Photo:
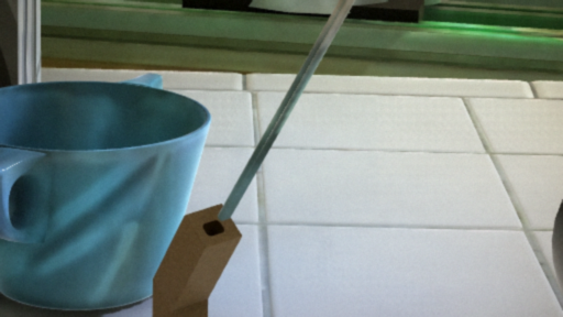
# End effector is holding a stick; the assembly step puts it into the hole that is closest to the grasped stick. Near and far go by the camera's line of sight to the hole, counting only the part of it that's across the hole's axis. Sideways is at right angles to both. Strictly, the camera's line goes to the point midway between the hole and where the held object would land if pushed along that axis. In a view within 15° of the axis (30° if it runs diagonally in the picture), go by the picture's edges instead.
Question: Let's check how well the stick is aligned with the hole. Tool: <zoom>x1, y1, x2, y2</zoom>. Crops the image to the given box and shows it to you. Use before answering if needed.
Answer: <zoom>180, 170, 290, 280</zoom>
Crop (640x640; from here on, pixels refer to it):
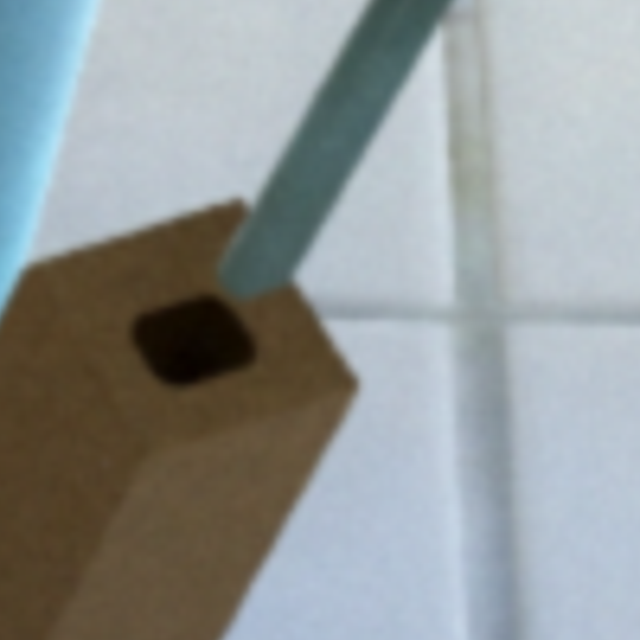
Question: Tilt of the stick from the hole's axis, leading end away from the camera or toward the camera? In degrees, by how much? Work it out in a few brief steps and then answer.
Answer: If it were straight, the stick would be seen about 40° from end-on
It's seen about 40° from end-on
Its rear end leans 40 - 40 = 0°
Final answer: 0 degrees
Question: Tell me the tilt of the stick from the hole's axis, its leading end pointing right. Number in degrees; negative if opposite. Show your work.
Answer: Leading end at (254, 273)
20 mm back along its center line: (374, 64)
If it were straight, that would be at (367, 59)
The difference has a component of 8.0 px right
At about 18.83 px/mm, that's 8.0 / 18.83 = 0.4 mm
Its rear end leans asin(0.4 / 20) = 1° that way, so its leading end points left
Final answer: -1
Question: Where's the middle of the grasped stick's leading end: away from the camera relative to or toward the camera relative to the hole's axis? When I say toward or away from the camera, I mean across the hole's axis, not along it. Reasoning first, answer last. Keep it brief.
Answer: Leading end at (254, 273), hole at (193, 341)
Gap along the axis ≈ 9.4 mm
Pushed straight in, it lands at (203, 370)
Its miss has a component of 20.7 px toward the camera
Scale that way ≈ 14.03 px/mm
Offset = 20.7 / 14.03 = 1.5 mm
Final answer: toward
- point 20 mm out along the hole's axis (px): (303, 132)
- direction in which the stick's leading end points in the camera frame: [-0.34, 0.58, 0.74]
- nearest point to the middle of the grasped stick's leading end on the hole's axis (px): (244, 244)
